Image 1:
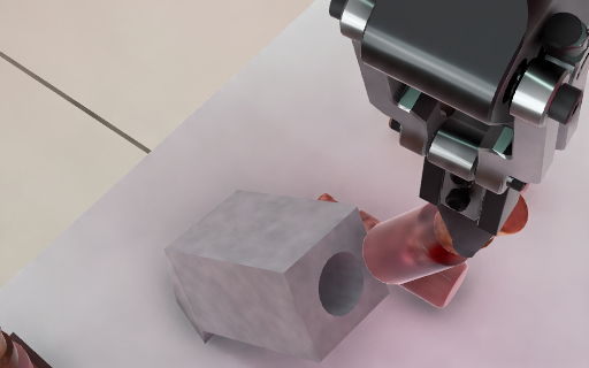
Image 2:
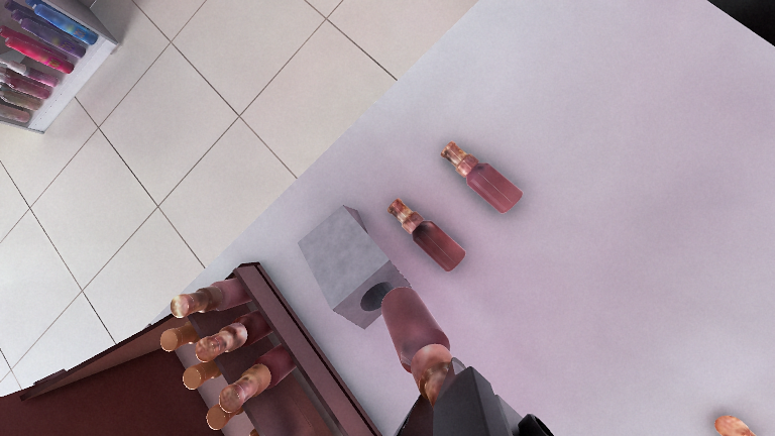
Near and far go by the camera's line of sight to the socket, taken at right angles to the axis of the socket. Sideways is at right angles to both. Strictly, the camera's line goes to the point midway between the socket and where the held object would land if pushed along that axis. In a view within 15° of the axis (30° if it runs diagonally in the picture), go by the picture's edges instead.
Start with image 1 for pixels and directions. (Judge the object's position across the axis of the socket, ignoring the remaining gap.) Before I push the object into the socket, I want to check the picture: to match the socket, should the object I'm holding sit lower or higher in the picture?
lower
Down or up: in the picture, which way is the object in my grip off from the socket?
up
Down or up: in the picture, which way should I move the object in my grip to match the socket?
down
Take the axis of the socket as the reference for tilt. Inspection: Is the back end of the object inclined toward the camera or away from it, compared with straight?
The back end is inclined 21° toward the camera.
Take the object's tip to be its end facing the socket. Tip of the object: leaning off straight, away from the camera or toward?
Away
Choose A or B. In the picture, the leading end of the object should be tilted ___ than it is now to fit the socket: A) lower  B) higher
B
